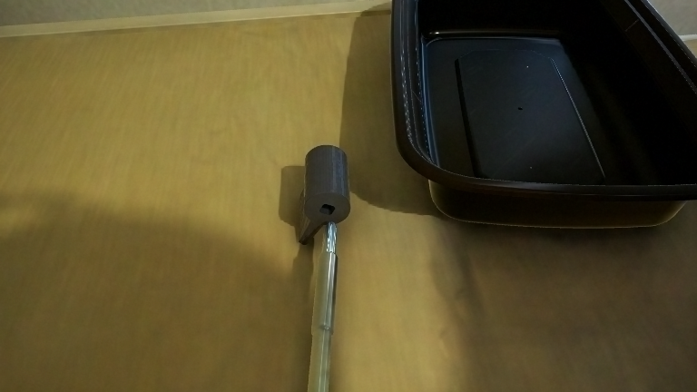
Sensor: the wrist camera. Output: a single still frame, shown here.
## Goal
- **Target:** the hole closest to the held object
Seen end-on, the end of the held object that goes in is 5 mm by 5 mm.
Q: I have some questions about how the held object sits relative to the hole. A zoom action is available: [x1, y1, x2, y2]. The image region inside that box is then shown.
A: [290, 200, 390, 300]
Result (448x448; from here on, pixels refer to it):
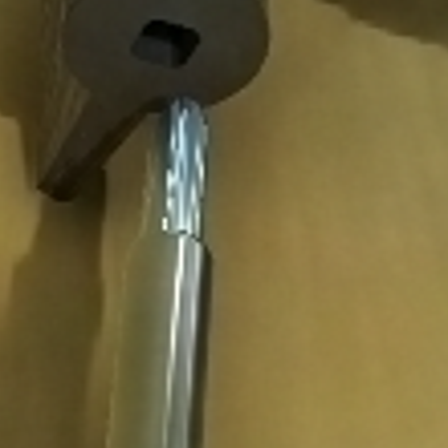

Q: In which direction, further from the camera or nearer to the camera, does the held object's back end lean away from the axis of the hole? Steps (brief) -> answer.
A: If it were straight, the held object would be seen about 47° from end-on
It's seen about 42° from end-on
Its back end leans 47 - 42 = 5° nearer to the camera, so its leading end points further from the camera
Answer: nearer

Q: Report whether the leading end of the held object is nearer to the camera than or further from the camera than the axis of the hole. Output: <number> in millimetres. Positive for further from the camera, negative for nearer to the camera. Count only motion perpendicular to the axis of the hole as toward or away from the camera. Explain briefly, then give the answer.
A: Leading end at (182,95), hole at (165,44)
Gap along the axis ≈ 2.6 mm
Pushed straight in, it lands at (182,76)
Its miss has a component of 32.5 px further from the camera
Scale that way ≈ 7.14 px/mm
Offset = 32.5 / 7.14 = 4.6 mm
Answer: +4.6

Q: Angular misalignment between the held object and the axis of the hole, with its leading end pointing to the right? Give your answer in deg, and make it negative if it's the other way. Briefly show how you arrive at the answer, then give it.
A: Leading end at (182,95)
30 mm back along its center line: (164,329)
If it were straight, that would be at (189,349)
The difference has a component of 25.1 px to the left
At about 11.65 px/mm, that's 25.1 / 11.65 = 2.2 mm
Its back end leans asin(2.2 / 30) = 4° that way, so its leading end points to the right
Answer: +4

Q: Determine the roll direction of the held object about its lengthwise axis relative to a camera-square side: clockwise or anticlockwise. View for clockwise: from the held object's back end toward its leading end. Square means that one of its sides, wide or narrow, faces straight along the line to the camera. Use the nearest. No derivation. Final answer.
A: clockwise

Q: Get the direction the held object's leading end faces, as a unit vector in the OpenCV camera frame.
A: [0.03, -0.63, 0.77]

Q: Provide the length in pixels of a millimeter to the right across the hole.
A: 10.5

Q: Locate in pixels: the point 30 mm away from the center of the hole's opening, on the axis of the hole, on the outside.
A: (170,294)

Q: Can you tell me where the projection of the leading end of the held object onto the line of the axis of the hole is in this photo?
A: (166,63)

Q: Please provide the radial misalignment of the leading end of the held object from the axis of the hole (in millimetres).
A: 4.8
